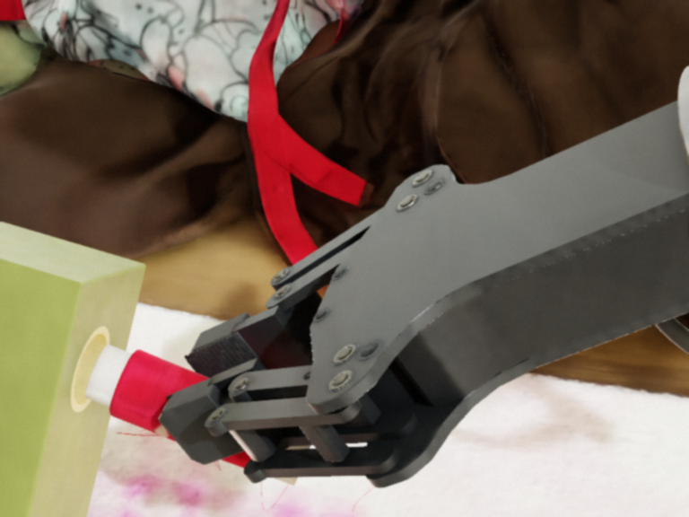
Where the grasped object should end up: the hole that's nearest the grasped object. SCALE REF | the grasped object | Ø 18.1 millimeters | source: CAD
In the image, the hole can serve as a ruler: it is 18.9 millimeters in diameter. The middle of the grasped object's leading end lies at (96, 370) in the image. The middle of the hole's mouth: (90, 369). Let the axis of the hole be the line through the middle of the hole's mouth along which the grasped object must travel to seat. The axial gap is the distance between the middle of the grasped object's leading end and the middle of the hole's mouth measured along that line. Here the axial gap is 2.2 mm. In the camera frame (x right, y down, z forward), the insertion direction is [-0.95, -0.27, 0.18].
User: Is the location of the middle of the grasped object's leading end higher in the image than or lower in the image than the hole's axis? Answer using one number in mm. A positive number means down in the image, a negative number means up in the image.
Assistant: -0.1
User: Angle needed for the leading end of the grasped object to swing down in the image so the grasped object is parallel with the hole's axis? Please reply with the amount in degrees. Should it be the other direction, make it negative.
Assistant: 5
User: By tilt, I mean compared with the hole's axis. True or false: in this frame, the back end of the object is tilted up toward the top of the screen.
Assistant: False
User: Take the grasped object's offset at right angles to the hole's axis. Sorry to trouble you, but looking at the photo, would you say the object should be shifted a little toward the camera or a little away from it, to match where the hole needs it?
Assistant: away
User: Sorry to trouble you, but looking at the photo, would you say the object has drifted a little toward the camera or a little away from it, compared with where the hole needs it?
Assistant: toward
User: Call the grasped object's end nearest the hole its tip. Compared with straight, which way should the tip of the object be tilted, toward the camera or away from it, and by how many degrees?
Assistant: Away from the camera, 10°
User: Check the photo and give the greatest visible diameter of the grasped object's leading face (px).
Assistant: 58 px
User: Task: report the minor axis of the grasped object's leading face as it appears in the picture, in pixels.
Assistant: 8 px
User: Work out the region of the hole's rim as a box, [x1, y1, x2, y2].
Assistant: [74, 333, 106, 404]
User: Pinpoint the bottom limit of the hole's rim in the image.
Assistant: (78, 404)
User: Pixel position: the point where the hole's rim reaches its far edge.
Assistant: (101, 372)
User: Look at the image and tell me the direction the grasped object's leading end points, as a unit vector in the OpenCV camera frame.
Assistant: [-0.93, -0.37, 0.01]
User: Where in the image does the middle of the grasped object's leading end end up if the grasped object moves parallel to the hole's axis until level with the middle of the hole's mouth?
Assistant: (88, 368)
